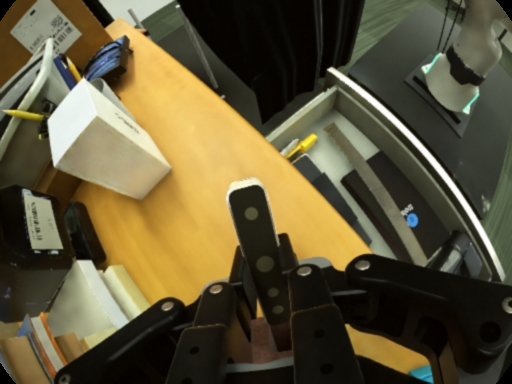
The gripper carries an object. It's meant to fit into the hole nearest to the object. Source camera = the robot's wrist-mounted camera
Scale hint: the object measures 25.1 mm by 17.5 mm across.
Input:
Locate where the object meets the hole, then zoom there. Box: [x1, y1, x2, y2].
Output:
[140, 60, 430, 350]
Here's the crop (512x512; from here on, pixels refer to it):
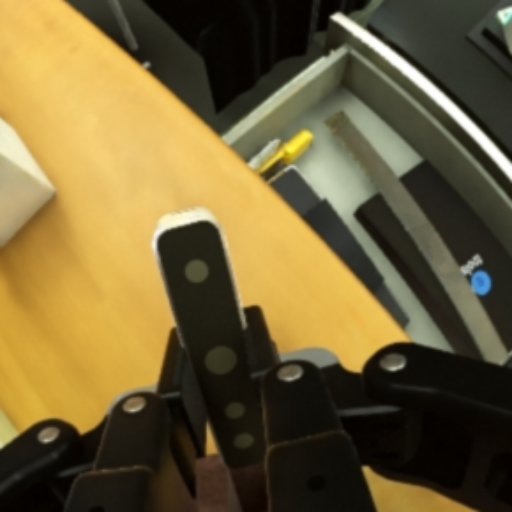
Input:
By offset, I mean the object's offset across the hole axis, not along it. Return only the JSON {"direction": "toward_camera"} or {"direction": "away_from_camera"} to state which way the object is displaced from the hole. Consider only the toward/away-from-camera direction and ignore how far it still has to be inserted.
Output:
{"direction": "away_from_camera"}
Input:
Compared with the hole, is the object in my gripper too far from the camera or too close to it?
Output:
It's too far from the camera.
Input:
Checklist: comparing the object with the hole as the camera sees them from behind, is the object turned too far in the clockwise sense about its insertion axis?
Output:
No
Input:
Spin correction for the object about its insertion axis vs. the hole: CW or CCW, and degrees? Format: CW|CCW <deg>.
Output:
CW 6.8
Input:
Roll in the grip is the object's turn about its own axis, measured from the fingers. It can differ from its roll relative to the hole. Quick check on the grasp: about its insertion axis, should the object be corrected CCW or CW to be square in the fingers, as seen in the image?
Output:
CW
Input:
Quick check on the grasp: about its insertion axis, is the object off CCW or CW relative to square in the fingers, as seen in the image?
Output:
CCW
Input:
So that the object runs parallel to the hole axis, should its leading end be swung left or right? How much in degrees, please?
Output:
left, 0.5°
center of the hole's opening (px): [253, 485]
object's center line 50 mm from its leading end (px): [209, 319]
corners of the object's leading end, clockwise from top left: [219, 427], [257, 416], [273, 461], [228, 473]
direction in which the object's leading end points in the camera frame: [0.24, 0.95, 0.19]
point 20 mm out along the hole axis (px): [243, 449]
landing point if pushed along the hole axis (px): [251, 469]
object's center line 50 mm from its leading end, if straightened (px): [211, 318]
